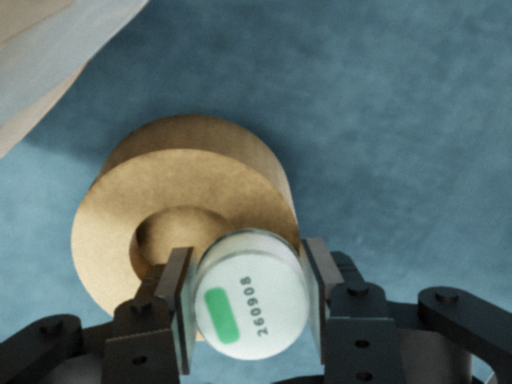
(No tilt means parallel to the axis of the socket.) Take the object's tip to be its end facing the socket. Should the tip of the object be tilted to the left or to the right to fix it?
The tip should be tilted to the left.

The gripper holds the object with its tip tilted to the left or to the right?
The tip is tilted to the right.

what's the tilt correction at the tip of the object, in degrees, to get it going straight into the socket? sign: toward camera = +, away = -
+15°

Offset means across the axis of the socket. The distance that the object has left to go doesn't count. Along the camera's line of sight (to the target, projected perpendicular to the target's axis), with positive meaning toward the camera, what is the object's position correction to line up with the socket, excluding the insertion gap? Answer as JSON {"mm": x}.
{"mm": 3.4}

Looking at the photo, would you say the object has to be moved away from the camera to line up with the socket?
No

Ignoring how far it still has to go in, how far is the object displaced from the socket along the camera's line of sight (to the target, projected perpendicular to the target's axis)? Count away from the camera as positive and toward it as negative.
+3.4 mm

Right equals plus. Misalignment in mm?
20.0 mm

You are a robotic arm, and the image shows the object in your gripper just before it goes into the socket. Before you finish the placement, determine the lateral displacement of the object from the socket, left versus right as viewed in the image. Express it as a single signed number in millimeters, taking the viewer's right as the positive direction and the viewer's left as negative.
+20.0 mm

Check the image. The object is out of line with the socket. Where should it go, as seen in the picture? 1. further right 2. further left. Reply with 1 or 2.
2
